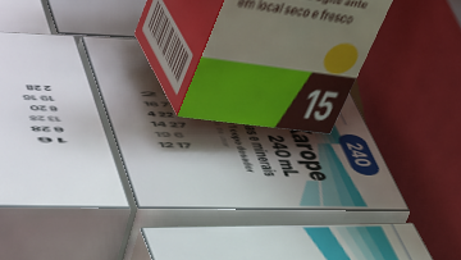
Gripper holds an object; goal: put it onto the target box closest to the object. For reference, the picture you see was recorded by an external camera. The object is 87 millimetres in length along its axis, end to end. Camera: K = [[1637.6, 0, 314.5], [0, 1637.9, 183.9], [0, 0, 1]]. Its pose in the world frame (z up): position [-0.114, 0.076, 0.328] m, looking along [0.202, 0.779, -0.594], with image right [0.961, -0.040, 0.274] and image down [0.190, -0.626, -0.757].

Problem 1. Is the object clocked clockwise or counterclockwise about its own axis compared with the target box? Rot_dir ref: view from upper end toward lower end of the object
Counterclockwise
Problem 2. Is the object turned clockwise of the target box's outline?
No.
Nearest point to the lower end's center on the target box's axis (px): (249, 97)
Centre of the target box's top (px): (242, 121)
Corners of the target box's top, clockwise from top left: (78, 34), (329, 47), (412, 211), (136, 208)
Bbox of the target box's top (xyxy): [78, 34, 412, 211]
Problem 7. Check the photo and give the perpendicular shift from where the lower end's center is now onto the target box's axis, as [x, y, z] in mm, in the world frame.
[4.2, -3.7, 0.0]
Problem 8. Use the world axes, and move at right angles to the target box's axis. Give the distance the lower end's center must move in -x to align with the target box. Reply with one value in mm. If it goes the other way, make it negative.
-4
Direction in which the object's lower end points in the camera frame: [-0.37, 0.79, 0.49]
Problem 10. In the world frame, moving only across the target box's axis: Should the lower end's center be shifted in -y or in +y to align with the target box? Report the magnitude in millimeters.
-y, 4 mm
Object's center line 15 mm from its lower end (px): (254, 29)
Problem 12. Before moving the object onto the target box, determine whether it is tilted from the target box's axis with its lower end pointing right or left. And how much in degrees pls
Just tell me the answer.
Left, 5°
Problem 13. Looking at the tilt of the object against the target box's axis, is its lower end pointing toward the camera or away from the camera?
Toward
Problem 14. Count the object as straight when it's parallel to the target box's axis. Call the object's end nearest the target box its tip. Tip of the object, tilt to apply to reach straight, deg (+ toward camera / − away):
-6°
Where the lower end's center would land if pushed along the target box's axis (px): (224, 107)
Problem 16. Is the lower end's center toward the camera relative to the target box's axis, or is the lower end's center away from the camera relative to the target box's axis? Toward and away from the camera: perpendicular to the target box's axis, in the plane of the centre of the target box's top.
Away
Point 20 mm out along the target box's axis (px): (264, 51)
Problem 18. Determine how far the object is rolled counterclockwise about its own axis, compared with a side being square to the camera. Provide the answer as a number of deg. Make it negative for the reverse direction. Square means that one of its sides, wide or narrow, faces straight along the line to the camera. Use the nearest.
31
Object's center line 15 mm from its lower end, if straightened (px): (247, 31)
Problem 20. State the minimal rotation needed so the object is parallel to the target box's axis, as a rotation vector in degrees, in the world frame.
[5, -6, 0]
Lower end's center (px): (231, 84)
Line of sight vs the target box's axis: 55°
